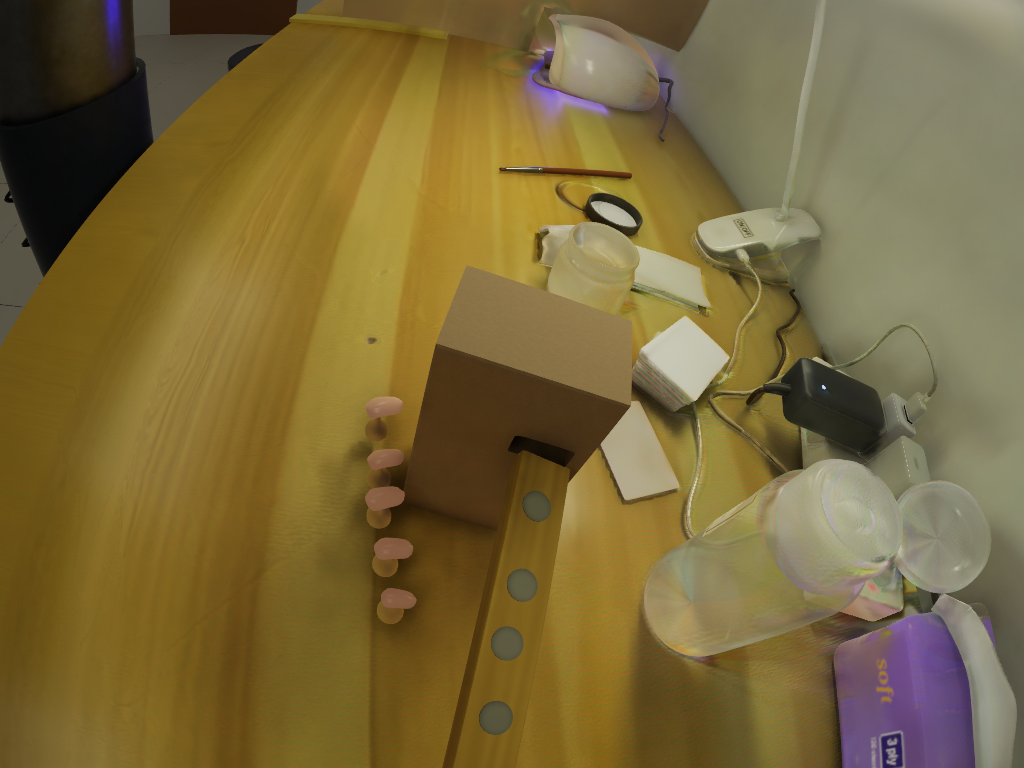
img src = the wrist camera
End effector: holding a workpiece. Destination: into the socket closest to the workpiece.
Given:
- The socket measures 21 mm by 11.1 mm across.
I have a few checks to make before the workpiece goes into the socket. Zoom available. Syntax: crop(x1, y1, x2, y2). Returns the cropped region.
crop(360, 370, 690, 700)
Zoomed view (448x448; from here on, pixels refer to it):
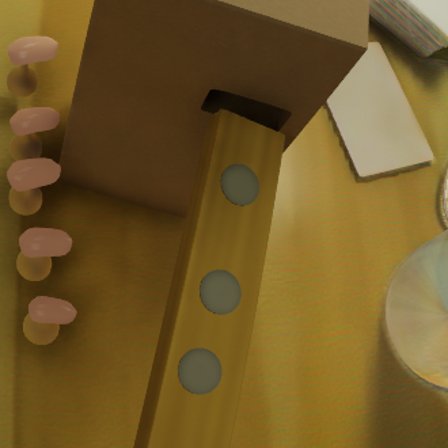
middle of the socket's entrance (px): (246, 110)
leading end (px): (247, 126)
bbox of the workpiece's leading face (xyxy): [206, 106, 287, 144]
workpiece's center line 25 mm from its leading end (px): (228, 222)
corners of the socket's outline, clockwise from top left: (211, 87), (294, 111), (277, 132), (199, 109)
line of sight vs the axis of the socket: 57 deg
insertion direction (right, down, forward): [0.17, -0.75, 0.64]
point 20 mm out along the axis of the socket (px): (233, 182)
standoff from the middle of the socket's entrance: 5.2 mm
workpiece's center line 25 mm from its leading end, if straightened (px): (231, 220)
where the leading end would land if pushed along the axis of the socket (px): (249, 108)

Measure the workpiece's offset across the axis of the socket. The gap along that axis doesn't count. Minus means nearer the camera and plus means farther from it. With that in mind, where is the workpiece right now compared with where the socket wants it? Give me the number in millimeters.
-1.5 mm

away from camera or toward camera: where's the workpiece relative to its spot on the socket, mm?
toward camera, 1.5 mm

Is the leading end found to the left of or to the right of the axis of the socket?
right

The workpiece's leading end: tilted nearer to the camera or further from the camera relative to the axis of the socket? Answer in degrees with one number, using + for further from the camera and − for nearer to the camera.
-4

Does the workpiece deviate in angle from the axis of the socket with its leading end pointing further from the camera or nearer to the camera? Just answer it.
nearer

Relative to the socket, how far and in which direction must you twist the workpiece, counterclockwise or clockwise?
Twist it 12° counterclockwise.

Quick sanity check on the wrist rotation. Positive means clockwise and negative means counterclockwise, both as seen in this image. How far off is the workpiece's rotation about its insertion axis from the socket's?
12°

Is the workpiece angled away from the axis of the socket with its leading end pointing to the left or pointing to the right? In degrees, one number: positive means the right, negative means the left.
1

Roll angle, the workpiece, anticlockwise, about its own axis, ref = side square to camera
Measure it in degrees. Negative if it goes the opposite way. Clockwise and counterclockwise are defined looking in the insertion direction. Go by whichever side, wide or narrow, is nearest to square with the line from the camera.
-25
